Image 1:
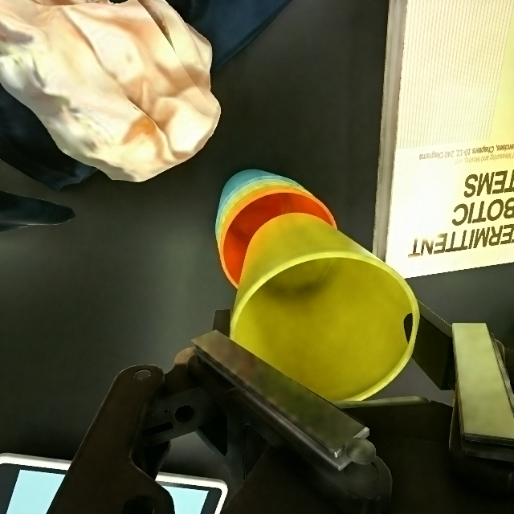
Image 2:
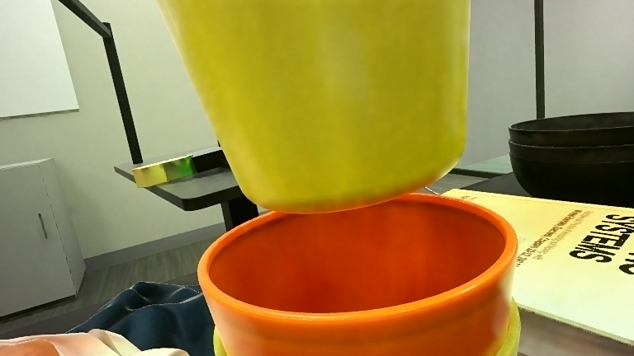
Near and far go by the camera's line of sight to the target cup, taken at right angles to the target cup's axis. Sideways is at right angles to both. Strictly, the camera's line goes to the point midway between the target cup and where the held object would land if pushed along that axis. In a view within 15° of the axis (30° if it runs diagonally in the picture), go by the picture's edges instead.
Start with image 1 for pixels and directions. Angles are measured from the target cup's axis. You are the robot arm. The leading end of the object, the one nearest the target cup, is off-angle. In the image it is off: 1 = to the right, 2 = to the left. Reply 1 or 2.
1
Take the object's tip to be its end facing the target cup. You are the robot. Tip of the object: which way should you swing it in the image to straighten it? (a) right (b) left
b
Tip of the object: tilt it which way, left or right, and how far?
5° to the left
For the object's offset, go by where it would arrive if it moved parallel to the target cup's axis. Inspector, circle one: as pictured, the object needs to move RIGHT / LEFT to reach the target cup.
Left
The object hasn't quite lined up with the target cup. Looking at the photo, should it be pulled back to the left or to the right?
It should be pulled back to the left.
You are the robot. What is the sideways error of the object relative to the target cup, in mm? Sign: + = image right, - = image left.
+4.3 mm
